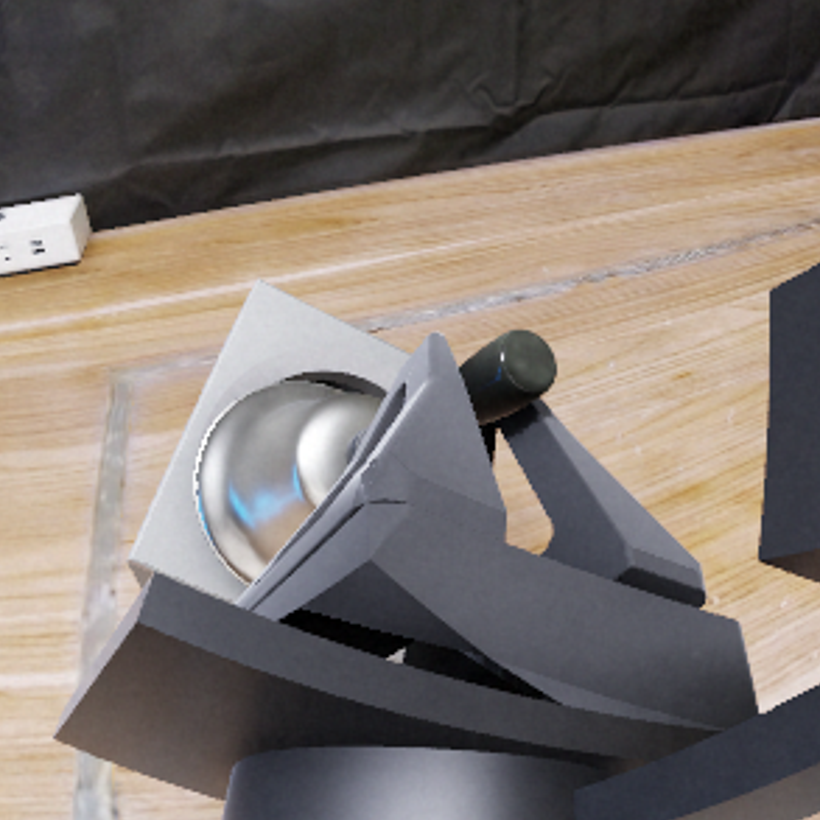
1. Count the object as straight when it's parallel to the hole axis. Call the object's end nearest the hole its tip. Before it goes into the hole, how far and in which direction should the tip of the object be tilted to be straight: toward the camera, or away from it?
4° away from the camera
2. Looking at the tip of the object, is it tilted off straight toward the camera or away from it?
Toward
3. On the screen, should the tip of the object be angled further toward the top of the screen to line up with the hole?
Yes
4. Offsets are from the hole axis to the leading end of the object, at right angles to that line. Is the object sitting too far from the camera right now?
No
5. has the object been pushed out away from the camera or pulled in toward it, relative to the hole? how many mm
pulled in toward the camera, 13.1 mm
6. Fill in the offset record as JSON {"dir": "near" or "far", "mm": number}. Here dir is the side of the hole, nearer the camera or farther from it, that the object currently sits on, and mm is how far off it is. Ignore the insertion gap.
{"dir": "near", "mm": 13.1}
